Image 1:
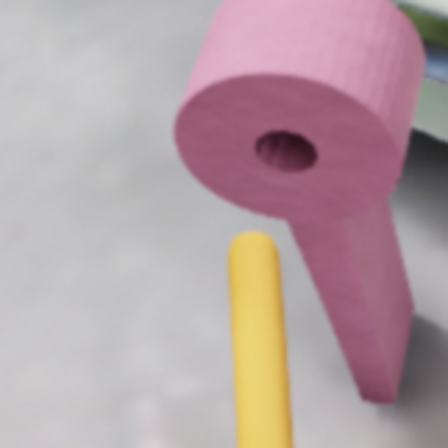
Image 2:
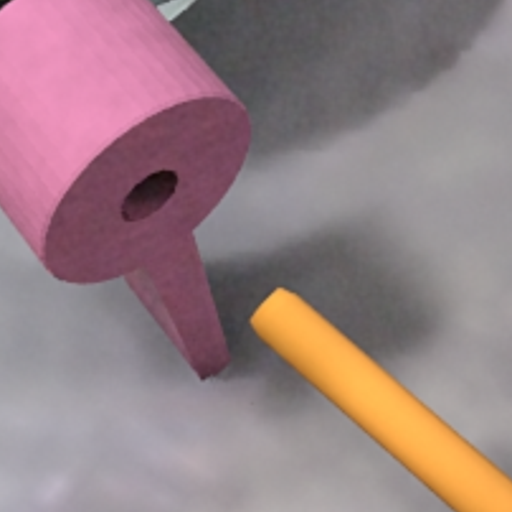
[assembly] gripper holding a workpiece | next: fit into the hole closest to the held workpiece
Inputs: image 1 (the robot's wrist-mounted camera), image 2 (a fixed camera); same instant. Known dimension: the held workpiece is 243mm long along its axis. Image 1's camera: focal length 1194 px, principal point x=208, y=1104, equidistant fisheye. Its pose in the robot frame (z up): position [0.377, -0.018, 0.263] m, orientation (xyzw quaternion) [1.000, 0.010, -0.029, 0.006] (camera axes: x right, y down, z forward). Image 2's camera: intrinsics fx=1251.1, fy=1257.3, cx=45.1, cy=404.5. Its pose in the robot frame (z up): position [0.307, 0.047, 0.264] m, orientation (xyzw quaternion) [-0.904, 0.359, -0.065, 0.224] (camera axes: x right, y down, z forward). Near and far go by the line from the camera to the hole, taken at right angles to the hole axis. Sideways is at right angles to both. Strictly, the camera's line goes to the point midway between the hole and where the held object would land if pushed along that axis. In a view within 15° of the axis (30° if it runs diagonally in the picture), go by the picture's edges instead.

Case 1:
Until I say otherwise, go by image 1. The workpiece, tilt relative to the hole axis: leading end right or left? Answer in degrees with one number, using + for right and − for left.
-15.5

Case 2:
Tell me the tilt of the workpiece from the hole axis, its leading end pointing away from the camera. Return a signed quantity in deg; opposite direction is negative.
-6.1

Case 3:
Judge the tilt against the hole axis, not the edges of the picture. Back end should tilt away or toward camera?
toward

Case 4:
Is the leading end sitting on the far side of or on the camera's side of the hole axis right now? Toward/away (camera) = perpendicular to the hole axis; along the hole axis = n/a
Camera's side
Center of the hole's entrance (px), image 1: x=286, y=151
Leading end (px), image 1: x=252, y=241
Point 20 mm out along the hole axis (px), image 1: x=258, y=248
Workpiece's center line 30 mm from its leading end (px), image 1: x=265, y=442
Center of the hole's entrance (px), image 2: x=149, y=196
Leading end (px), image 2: x=265, y=305
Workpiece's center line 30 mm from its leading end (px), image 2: x=465, y=479
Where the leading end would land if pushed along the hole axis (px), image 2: x=151, y=167
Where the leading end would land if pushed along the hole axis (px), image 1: x=286, y=124
